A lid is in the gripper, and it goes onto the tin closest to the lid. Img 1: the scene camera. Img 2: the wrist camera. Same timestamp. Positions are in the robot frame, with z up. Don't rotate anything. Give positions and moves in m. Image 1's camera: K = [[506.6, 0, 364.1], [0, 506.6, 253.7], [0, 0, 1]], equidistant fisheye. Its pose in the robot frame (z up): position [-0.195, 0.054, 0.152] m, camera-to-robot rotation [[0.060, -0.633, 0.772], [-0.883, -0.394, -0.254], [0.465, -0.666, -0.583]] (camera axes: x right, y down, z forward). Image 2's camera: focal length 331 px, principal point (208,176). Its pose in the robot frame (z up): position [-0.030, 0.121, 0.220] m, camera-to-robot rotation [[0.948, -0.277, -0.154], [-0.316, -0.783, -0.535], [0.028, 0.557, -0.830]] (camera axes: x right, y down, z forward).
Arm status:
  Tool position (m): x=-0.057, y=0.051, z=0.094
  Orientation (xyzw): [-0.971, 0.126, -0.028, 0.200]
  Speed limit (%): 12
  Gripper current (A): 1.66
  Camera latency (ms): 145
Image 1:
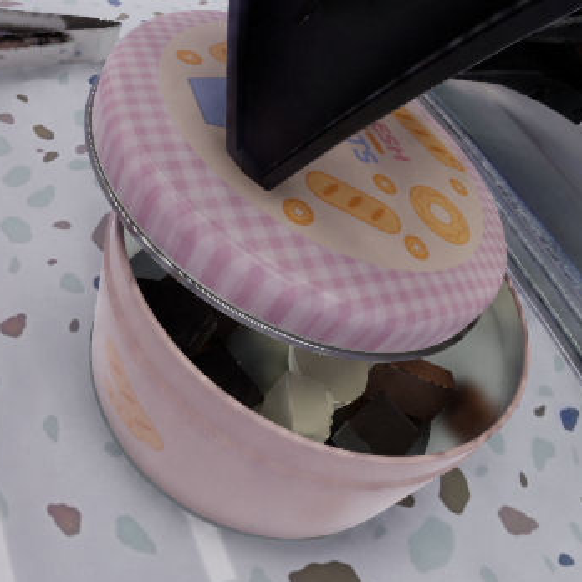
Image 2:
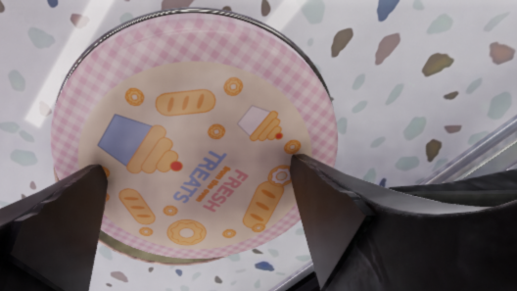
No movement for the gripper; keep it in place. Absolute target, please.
x=-0.057, y=0.051, z=0.094
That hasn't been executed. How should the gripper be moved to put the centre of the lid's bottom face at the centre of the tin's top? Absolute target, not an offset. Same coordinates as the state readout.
x=-0.077, y=0.032, z=0.086
